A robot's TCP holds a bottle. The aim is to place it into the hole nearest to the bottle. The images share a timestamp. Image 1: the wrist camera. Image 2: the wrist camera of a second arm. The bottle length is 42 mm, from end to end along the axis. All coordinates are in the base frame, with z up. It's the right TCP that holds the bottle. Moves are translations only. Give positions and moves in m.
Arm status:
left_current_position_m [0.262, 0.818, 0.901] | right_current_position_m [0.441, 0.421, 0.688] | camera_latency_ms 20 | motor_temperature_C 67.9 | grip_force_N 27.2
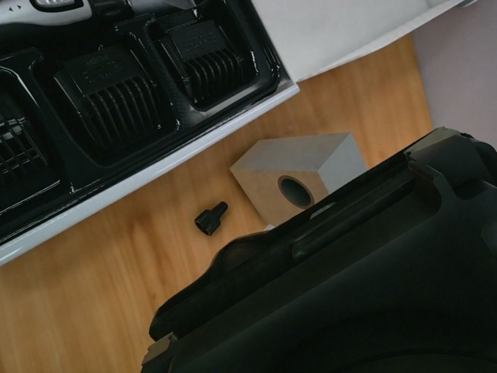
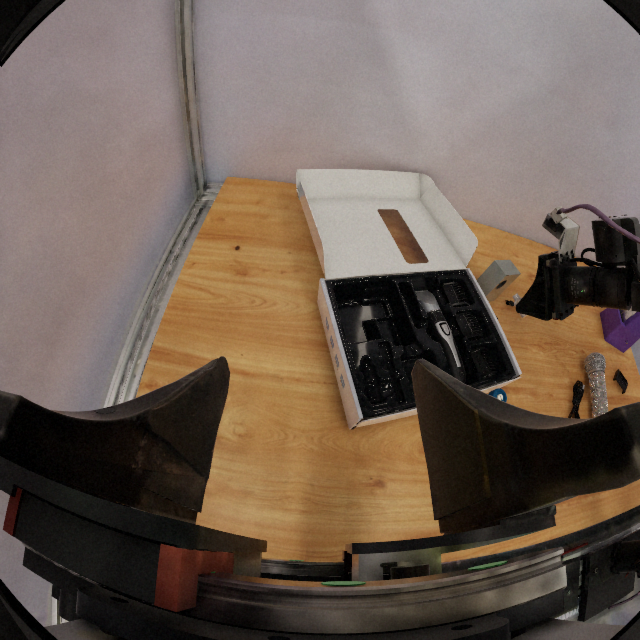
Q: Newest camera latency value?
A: 20 ms
